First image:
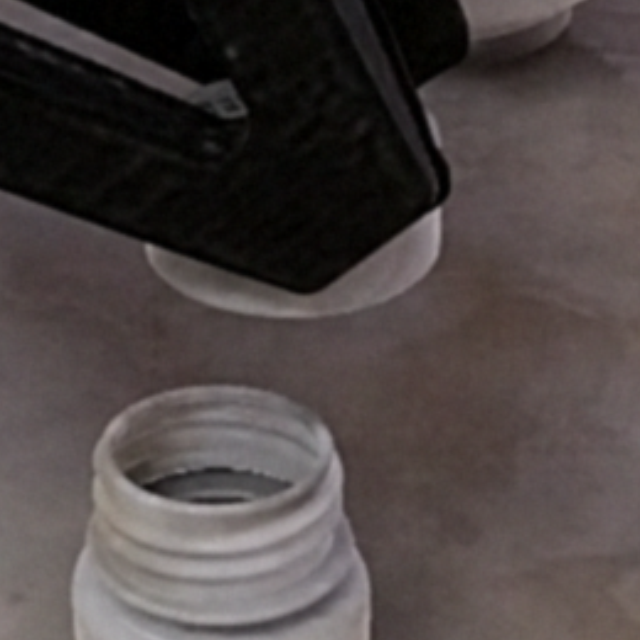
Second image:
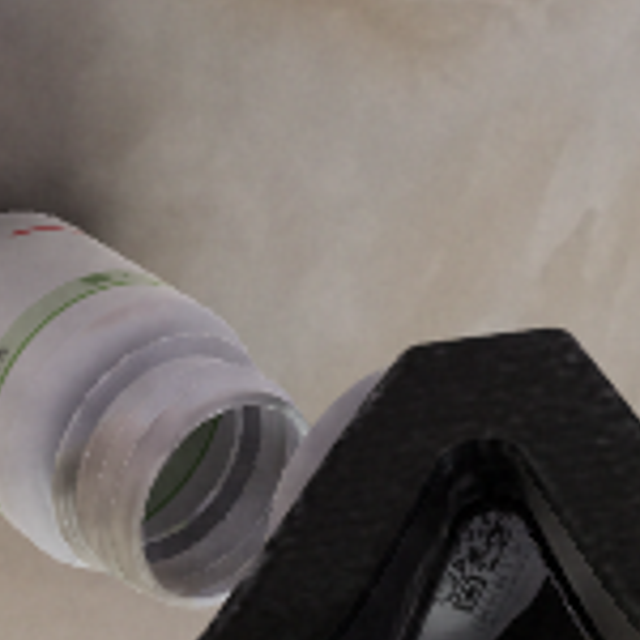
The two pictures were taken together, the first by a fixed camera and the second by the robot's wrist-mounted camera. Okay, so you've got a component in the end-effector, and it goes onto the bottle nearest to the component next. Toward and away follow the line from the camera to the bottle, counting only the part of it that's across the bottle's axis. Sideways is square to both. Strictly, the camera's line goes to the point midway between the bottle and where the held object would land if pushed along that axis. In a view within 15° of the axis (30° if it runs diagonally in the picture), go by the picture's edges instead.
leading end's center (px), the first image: (289, 241)
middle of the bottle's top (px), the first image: (213, 444)
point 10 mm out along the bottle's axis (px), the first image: (211, 353)
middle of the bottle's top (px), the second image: (228, 503)
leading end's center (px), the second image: (379, 493)
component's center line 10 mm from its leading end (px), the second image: (457, 546)
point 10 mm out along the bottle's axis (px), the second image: (290, 548)
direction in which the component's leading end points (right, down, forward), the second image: [-0.67, -0.26, 0.70]
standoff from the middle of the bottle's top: 18.6 mm
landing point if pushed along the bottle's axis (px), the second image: (257, 413)
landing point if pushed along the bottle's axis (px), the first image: (290, 412)
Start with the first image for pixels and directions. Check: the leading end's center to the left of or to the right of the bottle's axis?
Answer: right
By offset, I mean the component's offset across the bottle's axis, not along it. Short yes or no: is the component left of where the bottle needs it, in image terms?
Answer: No
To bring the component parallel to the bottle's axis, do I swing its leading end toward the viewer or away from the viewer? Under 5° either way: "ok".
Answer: ok
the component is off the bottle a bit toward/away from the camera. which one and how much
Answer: away, 5.5 mm
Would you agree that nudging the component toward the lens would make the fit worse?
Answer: No
